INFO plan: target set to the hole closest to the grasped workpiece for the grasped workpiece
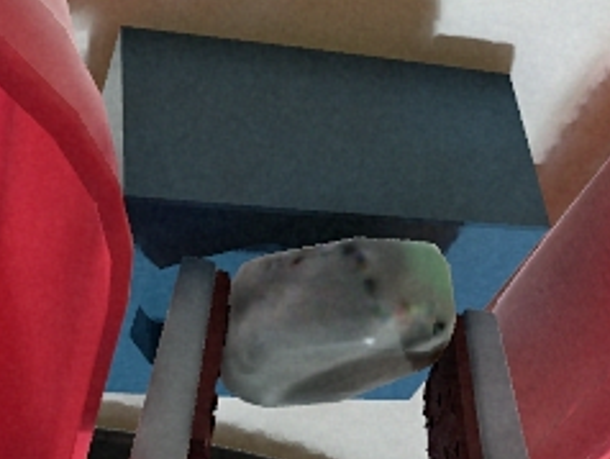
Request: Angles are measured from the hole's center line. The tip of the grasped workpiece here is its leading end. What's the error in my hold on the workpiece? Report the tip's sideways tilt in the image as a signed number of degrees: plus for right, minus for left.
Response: 2°
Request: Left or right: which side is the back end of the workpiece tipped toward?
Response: Left
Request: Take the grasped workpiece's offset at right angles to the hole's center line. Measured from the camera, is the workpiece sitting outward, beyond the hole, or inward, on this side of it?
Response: Inward
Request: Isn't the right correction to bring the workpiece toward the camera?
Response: No
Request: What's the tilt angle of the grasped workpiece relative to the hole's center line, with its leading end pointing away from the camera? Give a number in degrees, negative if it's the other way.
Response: -12
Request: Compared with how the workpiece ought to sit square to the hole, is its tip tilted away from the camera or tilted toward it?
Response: Toward it
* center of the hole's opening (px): (234, 314)
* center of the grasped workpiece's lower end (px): (324, 277)
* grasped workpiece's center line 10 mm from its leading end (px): (330, 337)
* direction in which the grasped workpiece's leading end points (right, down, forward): [-0.13, -0.91, 0.39]
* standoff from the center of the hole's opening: 6.1 mm
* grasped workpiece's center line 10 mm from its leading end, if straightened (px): (332, 332)
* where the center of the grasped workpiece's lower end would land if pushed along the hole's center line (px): (319, 244)
